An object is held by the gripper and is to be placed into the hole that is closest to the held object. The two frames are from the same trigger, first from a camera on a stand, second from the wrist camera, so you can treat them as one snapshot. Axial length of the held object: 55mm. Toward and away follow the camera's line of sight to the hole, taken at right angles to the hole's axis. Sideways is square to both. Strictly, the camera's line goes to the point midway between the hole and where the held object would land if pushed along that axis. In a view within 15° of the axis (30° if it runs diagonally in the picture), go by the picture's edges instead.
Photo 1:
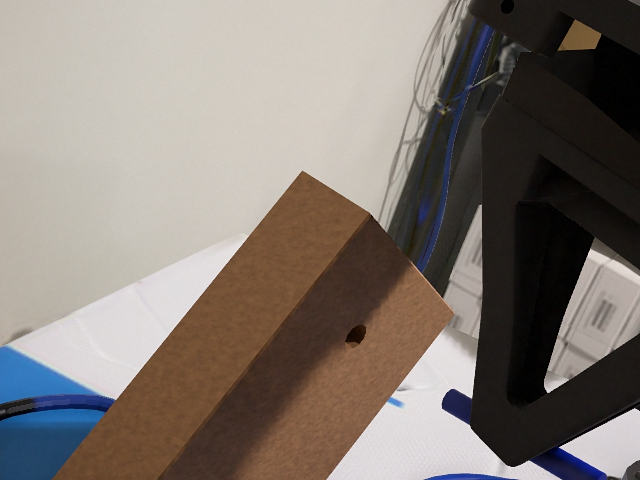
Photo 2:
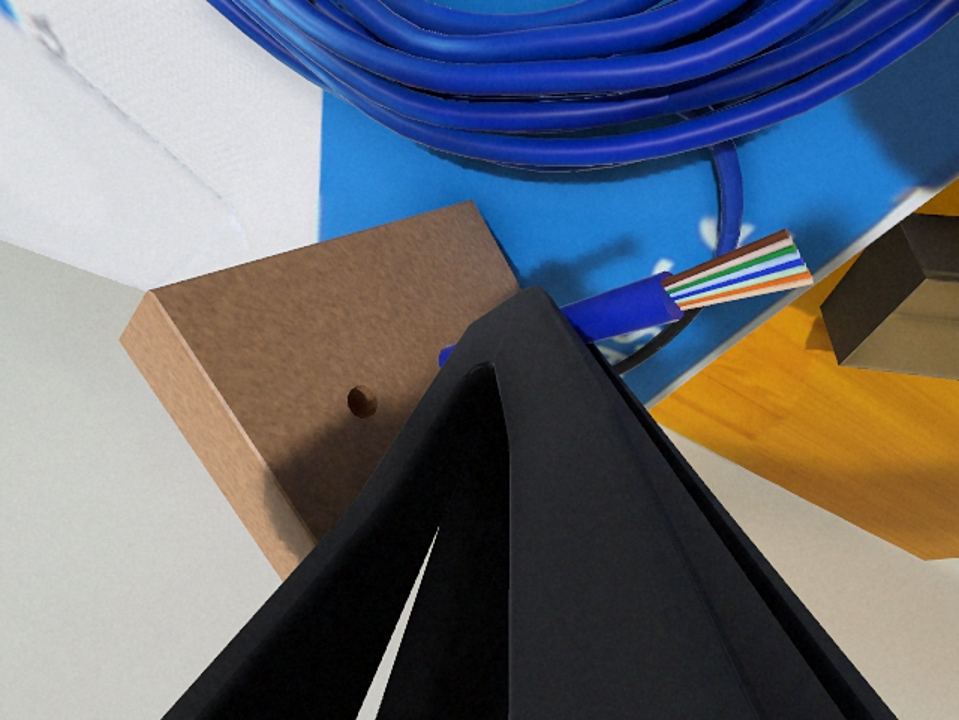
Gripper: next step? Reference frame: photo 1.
Swing the object's back end 7° toward the bottom of the picture and 4° to the far side, pivoting on its leading end. Shift the object 2.0 mm toward the bottom of the picture. Then push it straight in.
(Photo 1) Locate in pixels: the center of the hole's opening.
(355, 336)
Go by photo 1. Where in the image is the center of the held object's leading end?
(449, 399)
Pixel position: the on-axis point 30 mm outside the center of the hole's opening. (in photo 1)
(434, 398)
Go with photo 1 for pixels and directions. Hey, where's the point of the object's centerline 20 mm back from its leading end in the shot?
(515, 437)
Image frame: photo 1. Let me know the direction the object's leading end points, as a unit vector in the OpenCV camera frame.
[-0.68, -0.32, 0.66]
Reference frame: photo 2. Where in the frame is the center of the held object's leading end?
(451, 362)
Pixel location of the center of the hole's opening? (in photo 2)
(362, 401)
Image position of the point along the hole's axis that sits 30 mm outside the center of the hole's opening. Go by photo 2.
(446, 363)
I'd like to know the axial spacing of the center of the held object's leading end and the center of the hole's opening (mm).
33.3 mm
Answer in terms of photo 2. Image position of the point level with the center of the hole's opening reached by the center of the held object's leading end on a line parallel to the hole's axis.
(356, 406)
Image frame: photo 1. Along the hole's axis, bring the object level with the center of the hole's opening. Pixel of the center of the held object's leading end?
(360, 331)
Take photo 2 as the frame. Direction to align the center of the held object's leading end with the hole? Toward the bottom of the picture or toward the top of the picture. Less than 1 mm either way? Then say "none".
none
